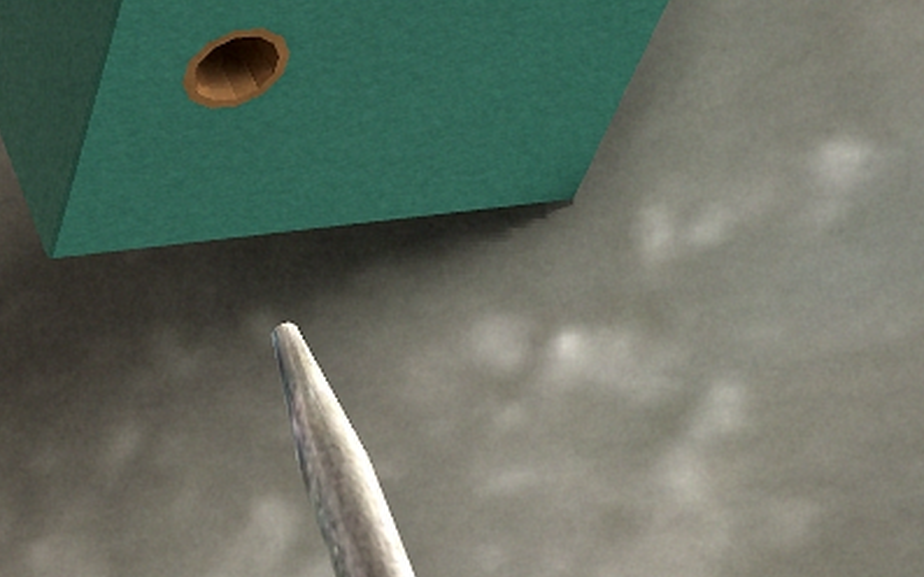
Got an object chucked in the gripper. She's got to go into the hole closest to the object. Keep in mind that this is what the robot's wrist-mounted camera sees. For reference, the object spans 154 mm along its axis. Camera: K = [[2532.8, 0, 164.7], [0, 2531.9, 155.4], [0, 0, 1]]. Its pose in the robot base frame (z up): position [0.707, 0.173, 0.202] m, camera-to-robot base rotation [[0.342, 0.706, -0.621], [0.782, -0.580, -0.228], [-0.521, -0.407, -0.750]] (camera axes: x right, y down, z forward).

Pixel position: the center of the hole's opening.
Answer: x=236, y=68

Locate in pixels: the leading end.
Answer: x=284, y=332

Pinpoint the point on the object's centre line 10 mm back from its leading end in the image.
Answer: x=321, y=430

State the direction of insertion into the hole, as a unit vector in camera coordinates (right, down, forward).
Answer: [-0.32, -0.73, 0.61]

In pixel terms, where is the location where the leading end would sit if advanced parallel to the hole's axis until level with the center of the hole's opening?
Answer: x=171, y=79

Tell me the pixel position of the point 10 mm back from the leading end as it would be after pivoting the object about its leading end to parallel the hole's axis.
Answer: x=331, y=437

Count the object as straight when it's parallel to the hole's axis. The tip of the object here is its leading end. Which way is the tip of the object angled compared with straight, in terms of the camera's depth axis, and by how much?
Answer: Away from the camera, 8°

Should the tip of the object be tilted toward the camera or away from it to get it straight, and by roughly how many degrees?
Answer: Toward the camera, 8°

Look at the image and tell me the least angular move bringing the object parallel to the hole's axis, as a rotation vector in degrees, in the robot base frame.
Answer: [0, 8, 0]

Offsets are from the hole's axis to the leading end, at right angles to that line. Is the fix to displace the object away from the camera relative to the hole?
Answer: Yes

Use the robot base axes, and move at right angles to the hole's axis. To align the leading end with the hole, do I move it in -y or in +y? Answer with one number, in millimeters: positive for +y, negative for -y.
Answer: 4.4

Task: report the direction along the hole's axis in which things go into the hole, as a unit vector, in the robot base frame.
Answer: [-1.00, 0.03, 0.00]

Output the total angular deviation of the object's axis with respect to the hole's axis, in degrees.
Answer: 8
